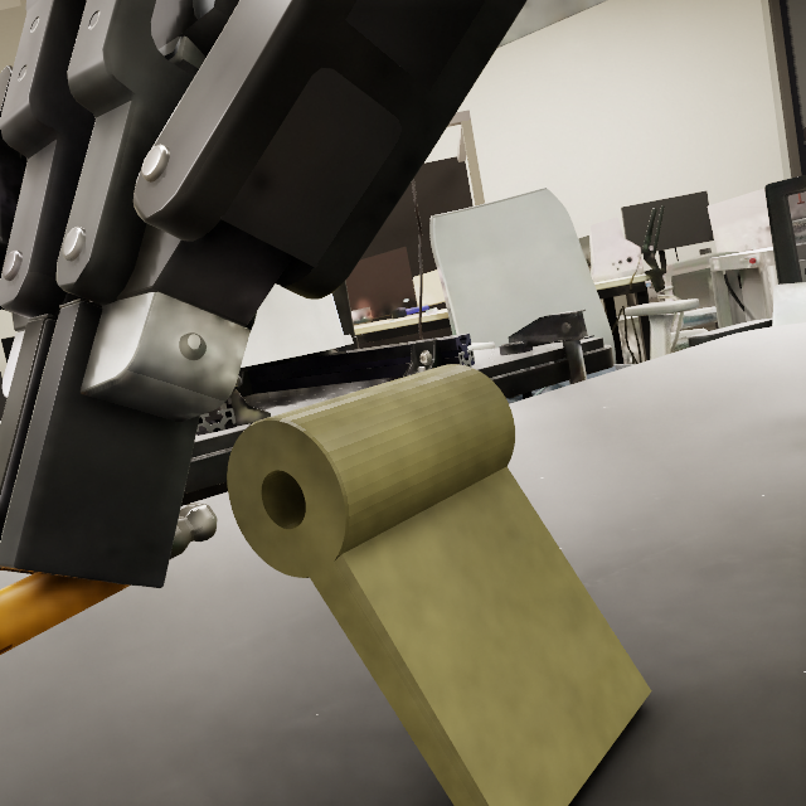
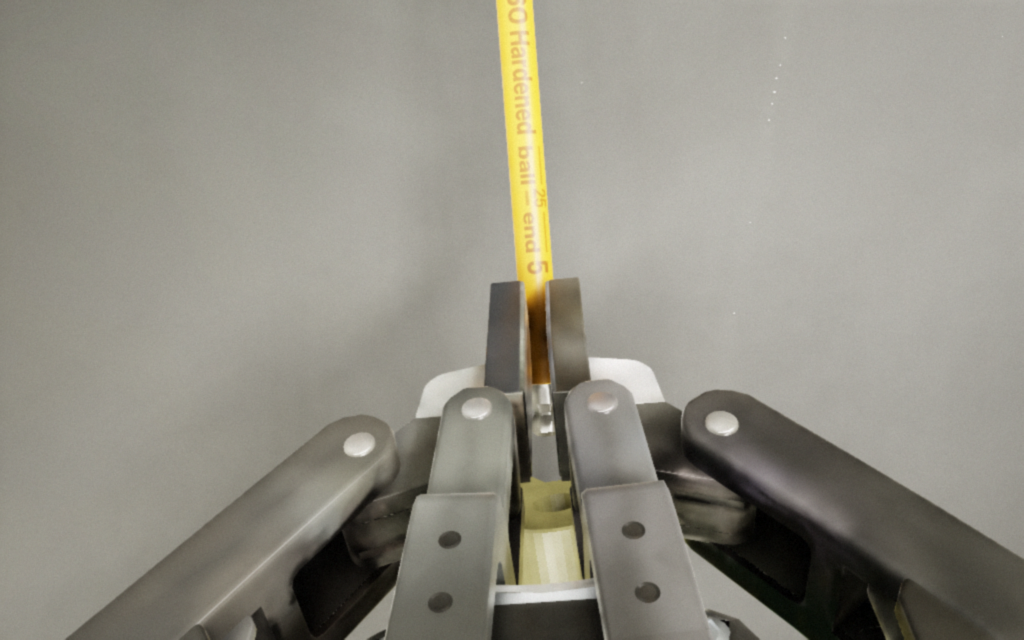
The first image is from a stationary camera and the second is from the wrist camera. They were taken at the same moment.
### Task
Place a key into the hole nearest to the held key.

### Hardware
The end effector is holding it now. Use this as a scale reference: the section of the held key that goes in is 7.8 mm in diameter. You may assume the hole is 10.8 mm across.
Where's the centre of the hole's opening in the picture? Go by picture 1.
(283, 499)
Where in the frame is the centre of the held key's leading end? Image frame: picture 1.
(208, 516)
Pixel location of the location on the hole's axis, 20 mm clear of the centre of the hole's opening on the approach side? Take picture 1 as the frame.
(193, 537)
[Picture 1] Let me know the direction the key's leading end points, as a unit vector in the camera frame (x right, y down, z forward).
[0.63, -0.30, 0.72]
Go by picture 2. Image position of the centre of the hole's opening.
(556, 502)
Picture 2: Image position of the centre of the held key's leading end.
(547, 434)
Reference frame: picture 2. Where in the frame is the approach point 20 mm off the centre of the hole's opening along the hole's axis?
(541, 414)
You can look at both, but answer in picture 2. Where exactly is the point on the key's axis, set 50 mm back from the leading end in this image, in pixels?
(528, 201)
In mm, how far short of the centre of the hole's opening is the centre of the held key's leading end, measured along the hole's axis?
15.9 mm
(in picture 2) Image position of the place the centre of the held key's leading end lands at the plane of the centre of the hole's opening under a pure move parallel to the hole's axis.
(558, 505)
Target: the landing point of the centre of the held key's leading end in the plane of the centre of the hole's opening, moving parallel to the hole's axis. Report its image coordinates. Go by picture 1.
(278, 488)
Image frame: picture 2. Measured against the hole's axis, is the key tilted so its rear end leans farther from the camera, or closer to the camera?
farther
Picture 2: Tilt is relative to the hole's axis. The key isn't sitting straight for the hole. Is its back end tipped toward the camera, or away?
Away
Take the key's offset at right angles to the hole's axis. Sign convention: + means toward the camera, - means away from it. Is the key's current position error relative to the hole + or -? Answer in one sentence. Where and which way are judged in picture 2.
The error is +.
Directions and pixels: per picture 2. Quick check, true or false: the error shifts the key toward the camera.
True
